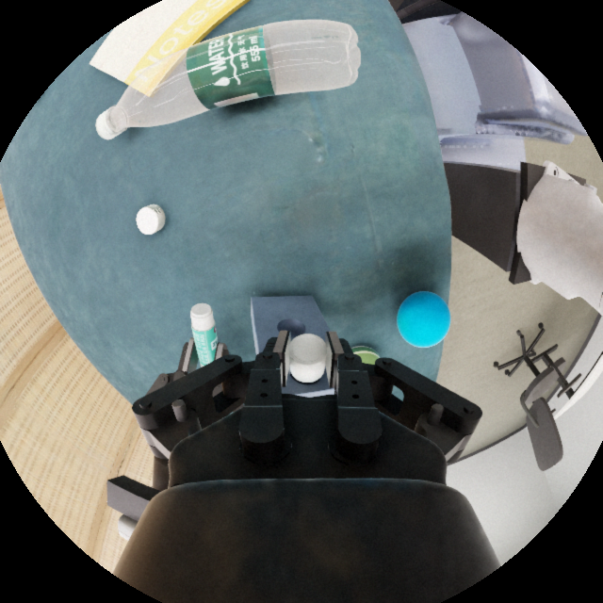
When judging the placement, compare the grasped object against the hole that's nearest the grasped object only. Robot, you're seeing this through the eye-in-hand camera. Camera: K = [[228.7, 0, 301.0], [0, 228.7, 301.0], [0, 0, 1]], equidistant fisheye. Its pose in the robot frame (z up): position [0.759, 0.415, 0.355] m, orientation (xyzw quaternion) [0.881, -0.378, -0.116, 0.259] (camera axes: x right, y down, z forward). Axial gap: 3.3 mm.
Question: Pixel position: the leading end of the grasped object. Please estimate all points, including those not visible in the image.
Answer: (307, 367)
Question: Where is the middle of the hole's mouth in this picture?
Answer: (306, 370)
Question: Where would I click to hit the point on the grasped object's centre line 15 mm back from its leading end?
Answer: (307, 356)
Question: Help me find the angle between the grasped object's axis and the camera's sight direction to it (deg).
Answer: 29.5
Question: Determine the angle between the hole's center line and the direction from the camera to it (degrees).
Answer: 40.5
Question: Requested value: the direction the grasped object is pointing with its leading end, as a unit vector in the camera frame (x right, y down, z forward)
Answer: [0.01, 0.72, 0.69]
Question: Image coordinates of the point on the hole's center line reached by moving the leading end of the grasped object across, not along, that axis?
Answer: (306, 367)
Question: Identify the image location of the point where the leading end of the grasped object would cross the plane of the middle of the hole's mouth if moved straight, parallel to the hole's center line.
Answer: (306, 370)
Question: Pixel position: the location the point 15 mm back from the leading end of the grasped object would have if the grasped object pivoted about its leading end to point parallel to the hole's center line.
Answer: (310, 353)
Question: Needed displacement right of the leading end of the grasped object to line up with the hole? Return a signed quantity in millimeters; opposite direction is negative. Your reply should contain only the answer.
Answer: -0.2
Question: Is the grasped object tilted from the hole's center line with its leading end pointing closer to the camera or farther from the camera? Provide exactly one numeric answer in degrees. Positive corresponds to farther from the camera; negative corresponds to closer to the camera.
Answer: 12.3
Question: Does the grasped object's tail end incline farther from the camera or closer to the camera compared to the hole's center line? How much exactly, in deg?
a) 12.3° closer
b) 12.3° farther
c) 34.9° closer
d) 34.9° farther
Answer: a
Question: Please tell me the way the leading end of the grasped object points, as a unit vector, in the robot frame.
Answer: [-0.71, -0.68, -0.19]
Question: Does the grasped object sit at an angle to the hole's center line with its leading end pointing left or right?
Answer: right
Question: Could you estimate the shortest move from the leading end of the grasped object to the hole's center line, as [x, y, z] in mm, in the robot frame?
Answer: [-0.2, 0.3, 0.5]
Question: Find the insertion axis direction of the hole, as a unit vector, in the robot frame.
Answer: [-0.81, -0.59, 0.00]
